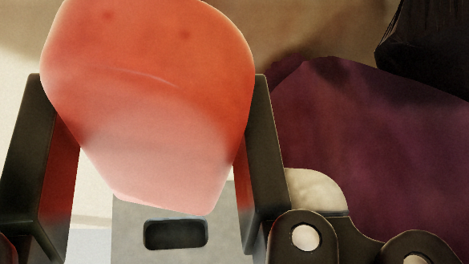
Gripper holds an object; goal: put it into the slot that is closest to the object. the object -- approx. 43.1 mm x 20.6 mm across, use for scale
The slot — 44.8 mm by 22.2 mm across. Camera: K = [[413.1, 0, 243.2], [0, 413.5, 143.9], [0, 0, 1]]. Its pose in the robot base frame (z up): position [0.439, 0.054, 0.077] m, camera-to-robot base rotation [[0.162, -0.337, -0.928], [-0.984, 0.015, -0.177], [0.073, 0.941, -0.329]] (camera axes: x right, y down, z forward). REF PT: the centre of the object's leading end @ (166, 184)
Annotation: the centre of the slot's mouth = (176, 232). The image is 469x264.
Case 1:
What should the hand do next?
Swing the object's rear end 2° toward the top of the picture, pivoting on its leading end. Twist it 14° counterclockwise, as seen from its rear end. Shift the object 5 mm right and 3 mm toward the bottom of the picture. Then slide it straight in.
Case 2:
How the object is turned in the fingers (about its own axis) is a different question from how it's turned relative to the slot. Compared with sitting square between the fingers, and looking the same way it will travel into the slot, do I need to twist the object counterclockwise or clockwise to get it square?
counterclockwise
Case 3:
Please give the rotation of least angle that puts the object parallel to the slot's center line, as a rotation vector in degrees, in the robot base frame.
[0, 2, -1]
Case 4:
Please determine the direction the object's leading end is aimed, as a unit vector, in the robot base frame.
[-1.00, -0.02, -0.04]
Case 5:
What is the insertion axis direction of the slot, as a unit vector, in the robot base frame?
[-1.00, 0.00, 0.00]
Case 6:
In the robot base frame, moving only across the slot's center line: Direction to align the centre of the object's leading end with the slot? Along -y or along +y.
-y
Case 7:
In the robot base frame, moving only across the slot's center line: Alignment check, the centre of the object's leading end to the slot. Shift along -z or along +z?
+z
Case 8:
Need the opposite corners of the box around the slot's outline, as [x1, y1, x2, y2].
[143, 215, 208, 250]
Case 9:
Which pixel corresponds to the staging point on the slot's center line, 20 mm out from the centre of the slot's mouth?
(176, 228)
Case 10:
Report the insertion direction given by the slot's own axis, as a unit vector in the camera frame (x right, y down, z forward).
[-0.16, 0.34, 0.93]
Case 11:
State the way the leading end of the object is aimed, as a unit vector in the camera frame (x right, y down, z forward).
[-0.15, 0.30, 0.94]
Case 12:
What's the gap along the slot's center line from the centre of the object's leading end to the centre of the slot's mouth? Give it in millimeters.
Hard to tell when looking along the axis: probably 120 to 151 mm. A side view would help.
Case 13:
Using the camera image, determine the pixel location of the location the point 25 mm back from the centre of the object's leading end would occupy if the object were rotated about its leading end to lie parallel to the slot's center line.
(166, 167)
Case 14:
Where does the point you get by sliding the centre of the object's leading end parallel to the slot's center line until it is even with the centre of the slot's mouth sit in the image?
(168, 228)
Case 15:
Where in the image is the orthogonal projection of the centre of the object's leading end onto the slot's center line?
(178, 191)
